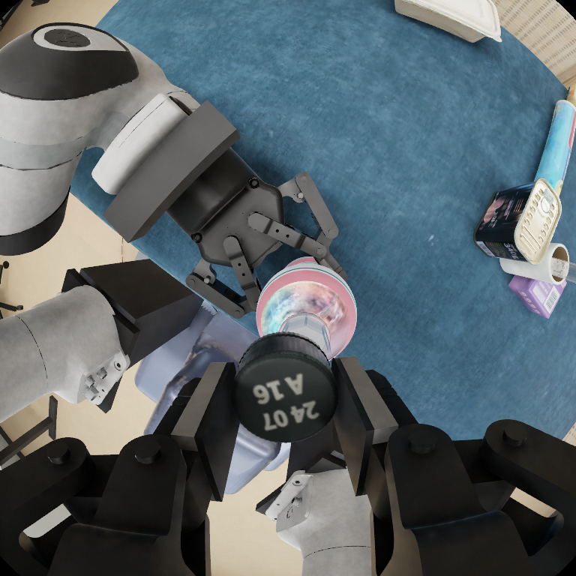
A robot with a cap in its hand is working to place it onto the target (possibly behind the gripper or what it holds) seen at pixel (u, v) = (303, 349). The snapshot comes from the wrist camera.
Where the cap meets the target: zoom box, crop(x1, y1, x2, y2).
crop(210, 270, 380, 440)
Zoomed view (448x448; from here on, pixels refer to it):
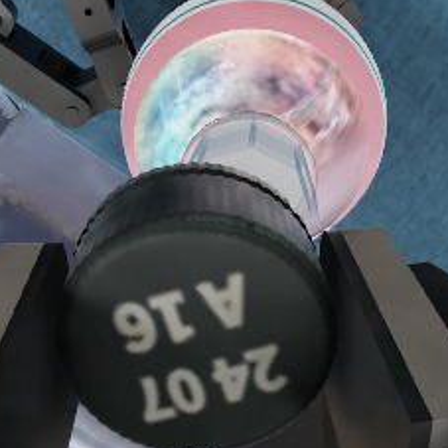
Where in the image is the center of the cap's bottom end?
(195, 277)
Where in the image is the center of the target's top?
(244, 210)
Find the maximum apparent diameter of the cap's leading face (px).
243 px
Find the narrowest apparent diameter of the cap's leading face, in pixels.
217 px
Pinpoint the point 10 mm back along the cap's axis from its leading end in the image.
(196, 313)
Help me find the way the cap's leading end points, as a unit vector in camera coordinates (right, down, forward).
[-0.02, -0.10, 0.99]
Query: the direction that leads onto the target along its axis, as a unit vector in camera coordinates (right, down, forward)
[0.10, -0.16, 0.98]
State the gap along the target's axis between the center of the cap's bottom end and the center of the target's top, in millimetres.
34.2 mm
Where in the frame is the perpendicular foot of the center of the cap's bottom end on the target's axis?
(233, 309)
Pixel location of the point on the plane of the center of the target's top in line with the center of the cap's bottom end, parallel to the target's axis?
(216, 185)
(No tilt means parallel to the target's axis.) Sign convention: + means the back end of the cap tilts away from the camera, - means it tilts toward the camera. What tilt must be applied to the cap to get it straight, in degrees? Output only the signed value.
+4
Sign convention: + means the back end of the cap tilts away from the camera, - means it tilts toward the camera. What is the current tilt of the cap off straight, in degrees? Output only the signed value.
-4
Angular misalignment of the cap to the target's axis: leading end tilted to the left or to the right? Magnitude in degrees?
Left, 6 degrees
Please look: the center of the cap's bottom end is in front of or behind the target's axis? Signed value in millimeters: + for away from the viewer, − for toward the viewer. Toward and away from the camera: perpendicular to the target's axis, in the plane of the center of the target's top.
-3.8
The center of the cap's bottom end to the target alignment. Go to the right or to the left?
Right
